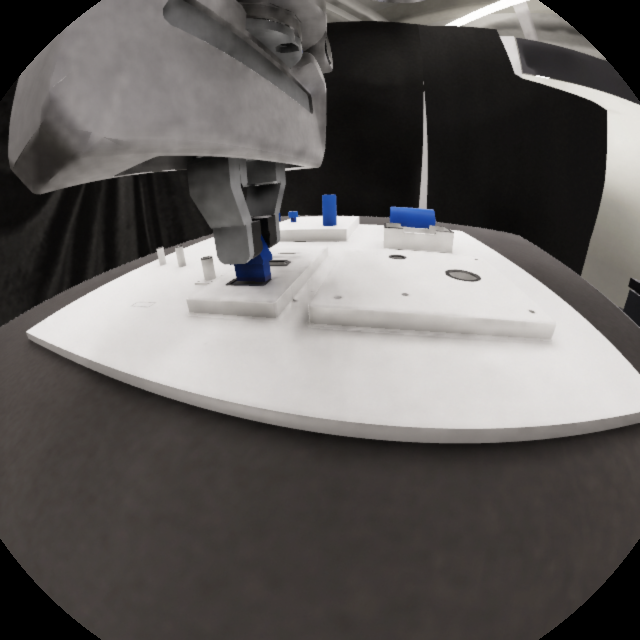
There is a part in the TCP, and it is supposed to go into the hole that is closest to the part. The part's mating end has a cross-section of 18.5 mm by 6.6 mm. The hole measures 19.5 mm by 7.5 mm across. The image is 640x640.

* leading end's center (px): (253, 279)
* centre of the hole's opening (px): (248, 281)
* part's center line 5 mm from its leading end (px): (252, 270)
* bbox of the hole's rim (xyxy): [229, 279, 267, 284]
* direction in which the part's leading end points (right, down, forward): [0.08, 0.88, 0.46]

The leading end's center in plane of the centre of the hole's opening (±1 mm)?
yes
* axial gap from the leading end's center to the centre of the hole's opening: 0.8 mm
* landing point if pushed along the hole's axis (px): (254, 280)

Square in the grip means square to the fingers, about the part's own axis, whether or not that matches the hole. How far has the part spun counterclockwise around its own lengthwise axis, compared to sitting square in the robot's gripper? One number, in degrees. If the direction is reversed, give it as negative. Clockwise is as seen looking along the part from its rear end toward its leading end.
-5.4

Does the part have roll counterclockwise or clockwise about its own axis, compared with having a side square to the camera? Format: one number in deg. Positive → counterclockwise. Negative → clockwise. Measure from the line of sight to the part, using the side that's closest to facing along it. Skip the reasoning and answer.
-35.5

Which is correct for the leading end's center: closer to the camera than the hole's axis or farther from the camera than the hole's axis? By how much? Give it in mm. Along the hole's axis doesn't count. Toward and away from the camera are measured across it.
0.3 mm farther

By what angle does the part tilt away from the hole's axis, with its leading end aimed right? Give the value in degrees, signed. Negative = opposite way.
1.8
